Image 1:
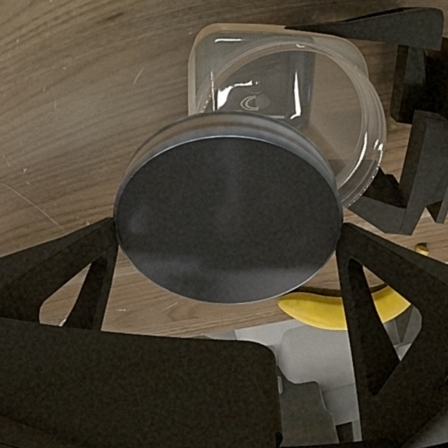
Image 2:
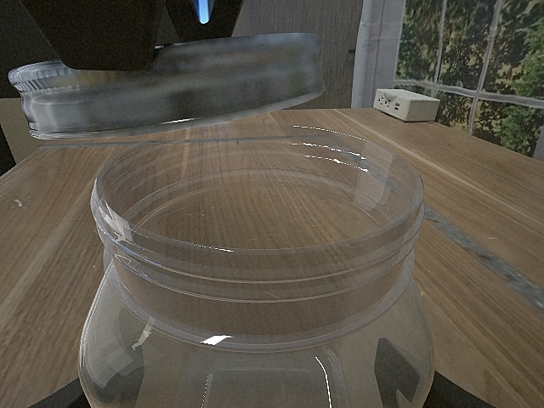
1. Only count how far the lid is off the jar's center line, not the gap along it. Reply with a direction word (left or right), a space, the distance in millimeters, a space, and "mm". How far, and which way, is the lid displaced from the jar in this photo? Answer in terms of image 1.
left 32.6 mm
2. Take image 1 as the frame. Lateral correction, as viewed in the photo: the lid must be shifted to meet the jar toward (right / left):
Right
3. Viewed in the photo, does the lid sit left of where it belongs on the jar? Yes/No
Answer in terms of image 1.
Yes
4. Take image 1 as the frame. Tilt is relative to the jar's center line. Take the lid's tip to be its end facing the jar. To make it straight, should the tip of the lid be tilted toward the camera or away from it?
The tip should be tilted 6° away from the camera.
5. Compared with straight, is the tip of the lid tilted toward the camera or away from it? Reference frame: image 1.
The tip is tilted 6° toward the camera.
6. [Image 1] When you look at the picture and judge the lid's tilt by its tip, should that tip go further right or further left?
The tip should go further left.
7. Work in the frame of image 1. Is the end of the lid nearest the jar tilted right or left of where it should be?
right
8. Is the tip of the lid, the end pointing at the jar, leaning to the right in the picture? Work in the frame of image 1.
Yes
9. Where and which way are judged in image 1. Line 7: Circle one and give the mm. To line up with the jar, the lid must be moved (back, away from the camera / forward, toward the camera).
Forward, toward the camera, 14.0 mm
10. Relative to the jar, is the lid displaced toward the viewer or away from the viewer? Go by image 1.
Away from the viewer
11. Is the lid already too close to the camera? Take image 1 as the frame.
No
